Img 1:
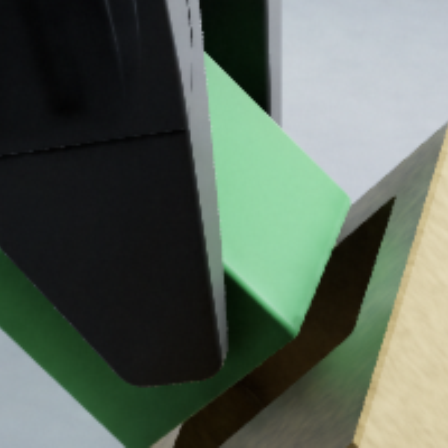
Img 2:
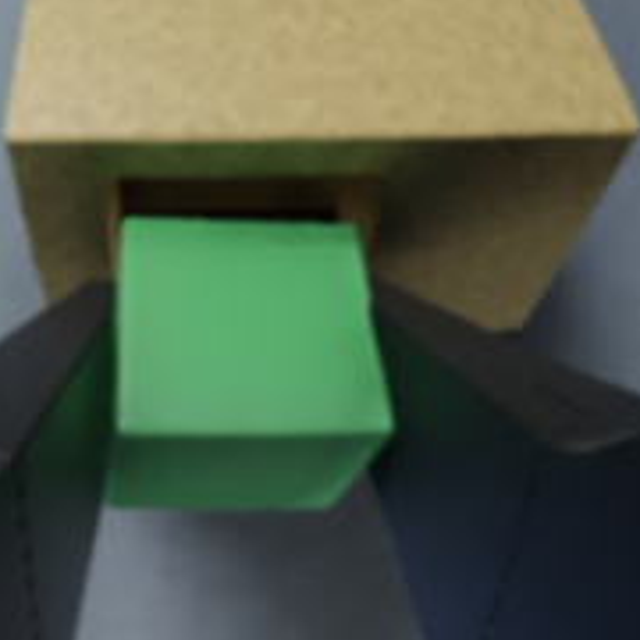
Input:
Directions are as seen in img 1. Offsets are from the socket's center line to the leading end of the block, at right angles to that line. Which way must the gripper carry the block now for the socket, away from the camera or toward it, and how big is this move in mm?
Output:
Toward the camera, 2.5 mm.

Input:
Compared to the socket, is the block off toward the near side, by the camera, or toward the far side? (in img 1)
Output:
Toward the far side, 2.5 mm.

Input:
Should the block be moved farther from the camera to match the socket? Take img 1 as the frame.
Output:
No

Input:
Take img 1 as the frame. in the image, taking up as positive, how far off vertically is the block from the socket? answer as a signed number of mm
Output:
-1.0 mm

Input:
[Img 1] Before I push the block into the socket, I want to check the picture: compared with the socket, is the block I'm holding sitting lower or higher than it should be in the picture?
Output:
lower
